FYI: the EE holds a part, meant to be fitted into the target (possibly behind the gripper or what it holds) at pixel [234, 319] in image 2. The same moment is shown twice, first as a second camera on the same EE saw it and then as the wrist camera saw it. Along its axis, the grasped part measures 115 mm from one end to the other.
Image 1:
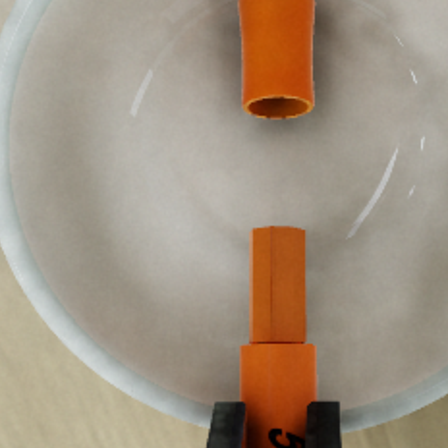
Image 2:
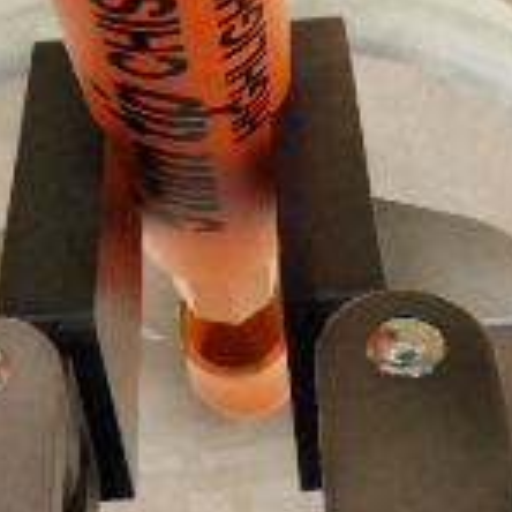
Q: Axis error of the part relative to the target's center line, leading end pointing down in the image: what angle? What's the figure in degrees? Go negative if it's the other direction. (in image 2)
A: 0
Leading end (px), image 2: (226, 274)
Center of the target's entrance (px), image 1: (278, 107)
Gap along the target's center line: 31.0 mm
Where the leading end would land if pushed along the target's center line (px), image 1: (275, 105)

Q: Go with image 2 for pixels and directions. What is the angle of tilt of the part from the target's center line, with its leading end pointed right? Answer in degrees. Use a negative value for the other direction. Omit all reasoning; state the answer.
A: 0
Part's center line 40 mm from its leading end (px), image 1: (278, 402)
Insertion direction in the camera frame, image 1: [-0.01, -0.99, 0.14]
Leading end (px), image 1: (277, 231)
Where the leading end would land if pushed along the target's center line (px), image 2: (238, 331)
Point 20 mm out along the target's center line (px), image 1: (279, 187)

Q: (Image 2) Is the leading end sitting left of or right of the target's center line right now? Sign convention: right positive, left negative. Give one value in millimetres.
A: 0.7
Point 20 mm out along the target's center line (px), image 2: (226, 283)

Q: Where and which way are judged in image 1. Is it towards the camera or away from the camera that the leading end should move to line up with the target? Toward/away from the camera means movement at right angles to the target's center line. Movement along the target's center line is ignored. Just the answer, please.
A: Away

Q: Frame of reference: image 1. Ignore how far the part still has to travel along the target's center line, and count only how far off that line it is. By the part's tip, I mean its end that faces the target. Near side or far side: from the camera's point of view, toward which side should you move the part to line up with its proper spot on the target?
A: Far side
